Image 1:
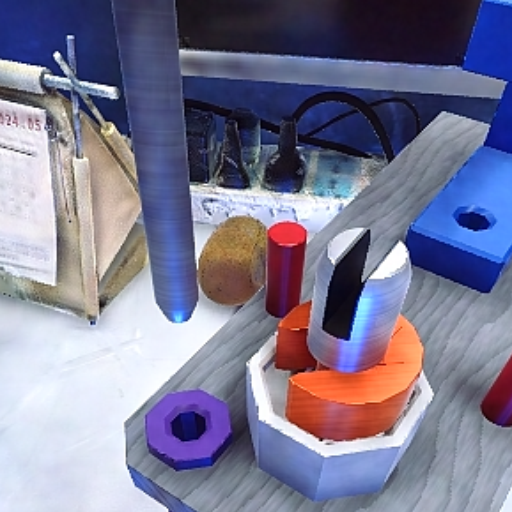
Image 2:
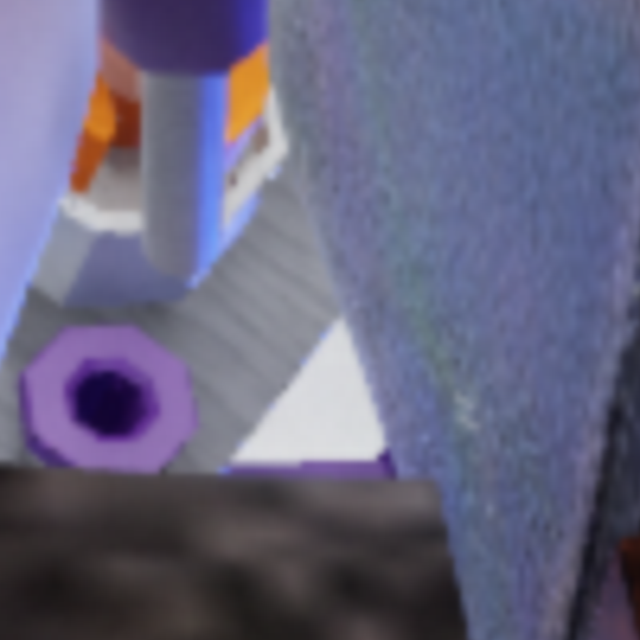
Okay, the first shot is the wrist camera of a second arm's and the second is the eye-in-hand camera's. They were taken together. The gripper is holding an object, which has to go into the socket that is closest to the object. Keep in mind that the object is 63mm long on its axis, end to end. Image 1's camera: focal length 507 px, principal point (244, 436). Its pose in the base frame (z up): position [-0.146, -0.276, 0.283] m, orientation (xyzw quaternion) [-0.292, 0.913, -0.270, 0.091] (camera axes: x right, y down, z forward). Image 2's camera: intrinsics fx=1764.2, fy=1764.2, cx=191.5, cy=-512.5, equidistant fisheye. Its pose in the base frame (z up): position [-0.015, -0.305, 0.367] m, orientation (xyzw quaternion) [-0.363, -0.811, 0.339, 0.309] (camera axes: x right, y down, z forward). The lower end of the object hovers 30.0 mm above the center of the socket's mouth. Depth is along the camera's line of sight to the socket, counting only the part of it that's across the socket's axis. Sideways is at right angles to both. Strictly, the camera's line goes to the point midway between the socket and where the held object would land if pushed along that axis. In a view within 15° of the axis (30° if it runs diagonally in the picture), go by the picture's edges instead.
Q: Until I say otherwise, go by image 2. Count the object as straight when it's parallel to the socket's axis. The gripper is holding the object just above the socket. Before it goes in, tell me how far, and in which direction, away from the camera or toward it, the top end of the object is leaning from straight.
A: 7 degrees, toward the camera

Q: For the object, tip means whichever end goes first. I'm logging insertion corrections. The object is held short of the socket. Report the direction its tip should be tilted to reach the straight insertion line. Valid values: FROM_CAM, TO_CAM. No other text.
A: TO_CAM

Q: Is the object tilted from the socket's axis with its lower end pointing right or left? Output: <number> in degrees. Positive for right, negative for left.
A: 12

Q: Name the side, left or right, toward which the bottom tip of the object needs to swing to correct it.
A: left

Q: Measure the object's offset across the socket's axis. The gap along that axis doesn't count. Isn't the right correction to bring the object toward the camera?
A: Yes
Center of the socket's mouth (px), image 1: (188, 423)
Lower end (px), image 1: (179, 318)
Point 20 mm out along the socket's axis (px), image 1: (176, 360)
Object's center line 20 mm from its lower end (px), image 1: (164, 188)
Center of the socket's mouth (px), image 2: (112, 399)
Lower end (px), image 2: (181, 260)
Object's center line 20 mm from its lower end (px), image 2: (183, 151)
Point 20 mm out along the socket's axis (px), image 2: (158, 321)
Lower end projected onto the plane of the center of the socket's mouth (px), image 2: (109, 385)
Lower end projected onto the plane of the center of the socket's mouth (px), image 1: (195, 422)

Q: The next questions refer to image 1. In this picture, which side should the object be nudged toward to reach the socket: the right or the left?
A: It should be nudged toward the left.

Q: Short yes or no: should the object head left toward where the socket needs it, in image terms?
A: Yes
